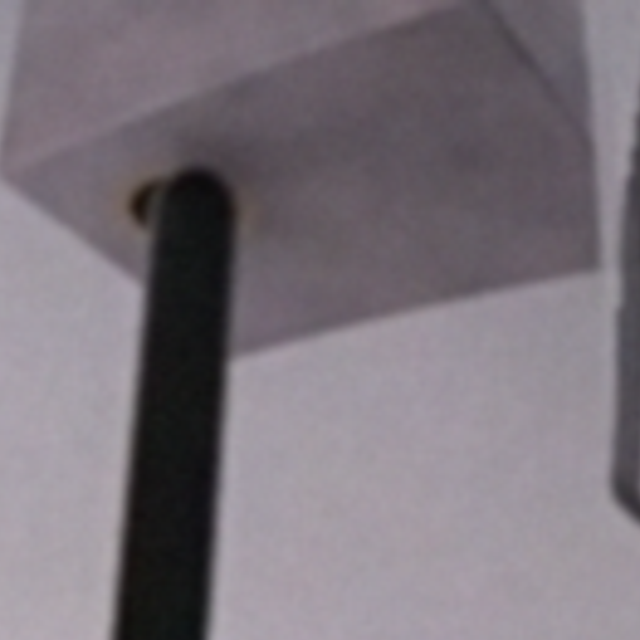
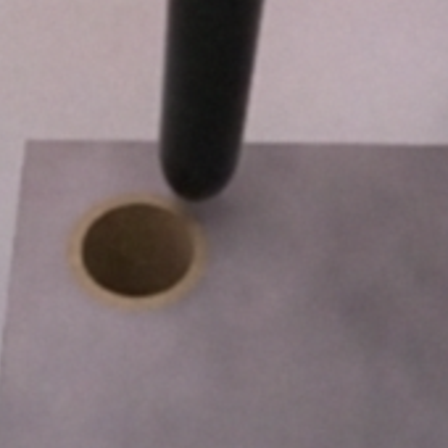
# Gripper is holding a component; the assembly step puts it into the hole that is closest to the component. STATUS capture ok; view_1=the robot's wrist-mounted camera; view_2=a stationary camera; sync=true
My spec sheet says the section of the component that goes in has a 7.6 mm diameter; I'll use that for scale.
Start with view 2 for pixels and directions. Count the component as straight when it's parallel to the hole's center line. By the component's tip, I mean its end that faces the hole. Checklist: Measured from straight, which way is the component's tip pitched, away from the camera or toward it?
The tip is pitched 2° toward the camera.
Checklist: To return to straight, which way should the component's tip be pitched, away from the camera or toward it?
The tip should be pitched 2° away from the camera.
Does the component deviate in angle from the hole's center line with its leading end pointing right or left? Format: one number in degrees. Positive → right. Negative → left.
-2
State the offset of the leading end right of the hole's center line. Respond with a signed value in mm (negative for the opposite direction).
5.2
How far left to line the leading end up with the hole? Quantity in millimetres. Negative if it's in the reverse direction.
5.2
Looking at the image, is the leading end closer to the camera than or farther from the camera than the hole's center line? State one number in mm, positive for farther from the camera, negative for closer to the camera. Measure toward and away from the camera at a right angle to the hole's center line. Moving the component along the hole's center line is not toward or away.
5.5
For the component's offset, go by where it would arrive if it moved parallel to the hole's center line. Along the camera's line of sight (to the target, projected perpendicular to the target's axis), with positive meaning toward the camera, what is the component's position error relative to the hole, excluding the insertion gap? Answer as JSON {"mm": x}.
{"mm": -5.5}
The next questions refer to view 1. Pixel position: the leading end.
(198, 171)
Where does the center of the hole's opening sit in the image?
(186, 210)
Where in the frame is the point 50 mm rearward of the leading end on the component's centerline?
(161, 625)
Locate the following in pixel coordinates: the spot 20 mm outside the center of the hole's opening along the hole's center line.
(173, 368)
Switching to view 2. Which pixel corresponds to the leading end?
(195, 192)
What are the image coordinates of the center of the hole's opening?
(138, 248)
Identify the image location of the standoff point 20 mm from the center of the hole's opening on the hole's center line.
(136, 105)
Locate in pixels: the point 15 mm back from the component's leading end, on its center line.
(206, 81)
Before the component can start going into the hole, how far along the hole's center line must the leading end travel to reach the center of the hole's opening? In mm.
1.5 mm
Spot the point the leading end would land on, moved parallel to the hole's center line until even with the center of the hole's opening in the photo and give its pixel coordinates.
(194, 202)
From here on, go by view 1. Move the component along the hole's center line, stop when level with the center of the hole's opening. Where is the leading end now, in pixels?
(199, 160)
